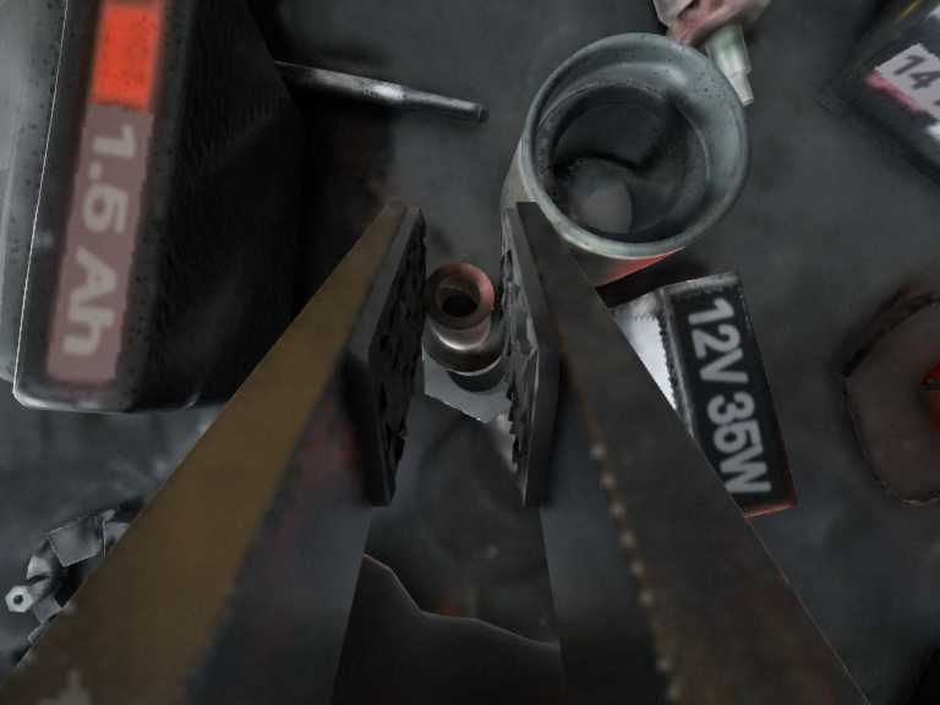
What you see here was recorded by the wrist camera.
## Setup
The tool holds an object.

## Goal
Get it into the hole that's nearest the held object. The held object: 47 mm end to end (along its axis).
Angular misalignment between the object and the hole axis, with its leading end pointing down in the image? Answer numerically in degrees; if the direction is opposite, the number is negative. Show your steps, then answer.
Leading end at (470, 340)
30 mm back along its center line: (463, 317)
If it were straight, that would be at (478, 330)
The difference has a component of 12.9 px up in the image
At about 4.65 px/mm, that's 12.9 / 4.65 = 2.8 mm
Its rear end leans asin(2.8 / 30) = 5° that way, so its leading end points down in the image
Final answer: 5

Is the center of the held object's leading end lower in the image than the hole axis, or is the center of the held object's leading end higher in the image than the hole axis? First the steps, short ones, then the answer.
Leading end at (470, 340), hole at (482, 355)
Gap along the axis ≈ 8.2 mm
Pushed straight in, it lands at (468, 342)
Its miss has a component of 12.1 px up in the image
Scale that way ≈ 3.35 px/mm
Offset = 12.1 / 3.35 = 3.6 mm
Final answer: Higher

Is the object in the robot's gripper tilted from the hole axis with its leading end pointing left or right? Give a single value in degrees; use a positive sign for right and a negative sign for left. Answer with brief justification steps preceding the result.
Leading end at (470, 340)
30 mm back along its center line: (463, 317)
If it were straight, that would be at (478, 330)
The difference has a component of 15.1 px left
At about 4.66 px/mm, that's 15.1 / 4.66 = 3.2 mm
Its rear end leans asin(3.2 / 30) = 6° that way, so its leading end points right
Final answer: 6
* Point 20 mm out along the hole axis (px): (489, 351)
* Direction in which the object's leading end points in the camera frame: [0.05, 0.14, 0.99]
